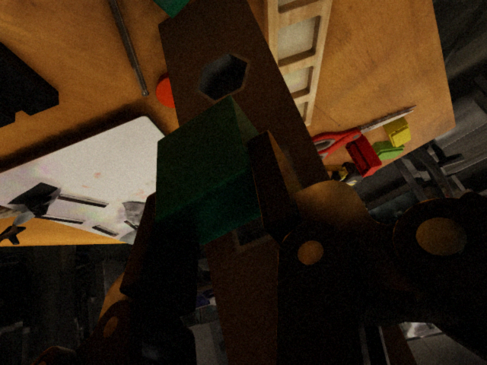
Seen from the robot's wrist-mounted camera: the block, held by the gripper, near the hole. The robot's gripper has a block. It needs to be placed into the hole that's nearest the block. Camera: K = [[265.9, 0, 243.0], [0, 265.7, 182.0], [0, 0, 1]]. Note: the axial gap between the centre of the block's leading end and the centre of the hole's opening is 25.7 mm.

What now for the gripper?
Swing the block's back end 9° to the right and 10° toward the bottom of the picture, pivoting on its leading end. Move the block 0.0029 m to the right and 0.0036 m toward the top of the picture. Then slide it straight in.
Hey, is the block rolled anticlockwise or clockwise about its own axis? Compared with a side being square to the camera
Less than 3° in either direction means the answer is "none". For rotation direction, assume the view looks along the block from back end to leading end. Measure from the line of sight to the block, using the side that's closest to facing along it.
clockwise
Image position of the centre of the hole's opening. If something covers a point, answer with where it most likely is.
(261,196)
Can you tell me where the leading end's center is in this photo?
(234,188)
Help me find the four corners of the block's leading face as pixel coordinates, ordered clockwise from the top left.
(196,171), (261,136), (284,210), (203,245)
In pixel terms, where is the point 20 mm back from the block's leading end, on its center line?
(200,160)
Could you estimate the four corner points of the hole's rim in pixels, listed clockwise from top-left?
(221,177), (282,150), (310,219), (239,245)
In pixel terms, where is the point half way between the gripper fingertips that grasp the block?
(220,177)
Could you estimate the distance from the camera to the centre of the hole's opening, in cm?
12.1 cm
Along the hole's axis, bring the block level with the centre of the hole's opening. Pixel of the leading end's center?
(255,205)
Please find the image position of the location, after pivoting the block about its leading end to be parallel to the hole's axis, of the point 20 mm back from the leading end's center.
(208,168)
